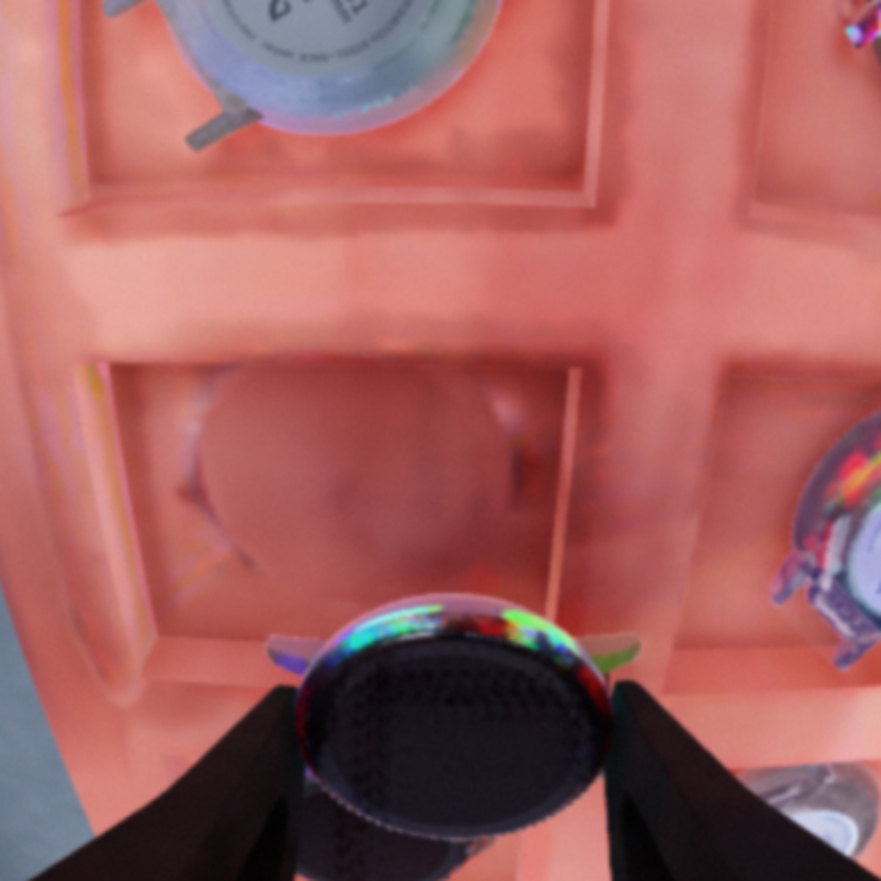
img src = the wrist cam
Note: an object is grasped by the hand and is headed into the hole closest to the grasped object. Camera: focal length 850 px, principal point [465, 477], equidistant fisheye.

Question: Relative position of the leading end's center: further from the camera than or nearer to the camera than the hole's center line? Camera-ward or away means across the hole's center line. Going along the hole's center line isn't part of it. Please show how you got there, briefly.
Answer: Leading end at [455, 694], hole at [323, 546]
Gap along the axis ≈ 10.9 mm
Pushed straight in, it lands at [457, 645]
Its miss has a component of 77.2 px further from the camera
Scale that way ≈ 5.45 px/mm
Offset = 77.2 / 5.45 = 14.2 mm
Final answer: further
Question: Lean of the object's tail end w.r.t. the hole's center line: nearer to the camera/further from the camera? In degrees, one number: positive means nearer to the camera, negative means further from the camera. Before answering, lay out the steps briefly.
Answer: Leading end at [455, 694]
10 mm back along its center line: [453, 744]
If it were straight, that would be at [453, 745]
The difference has a component of 0.8 px nearer to the camera
At about 5.18 px/mm, that's 0.8 / 5.18 = 0.2 mm
Its tail end leans asin(0.2 / 10) = 1° that way, so its leading end points further from the camera
Final answer: 1
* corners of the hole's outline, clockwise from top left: [68, 360], [582, 366], [549, 699], [137, 677]
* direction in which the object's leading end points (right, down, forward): [0.02, -0.46, 0.89]
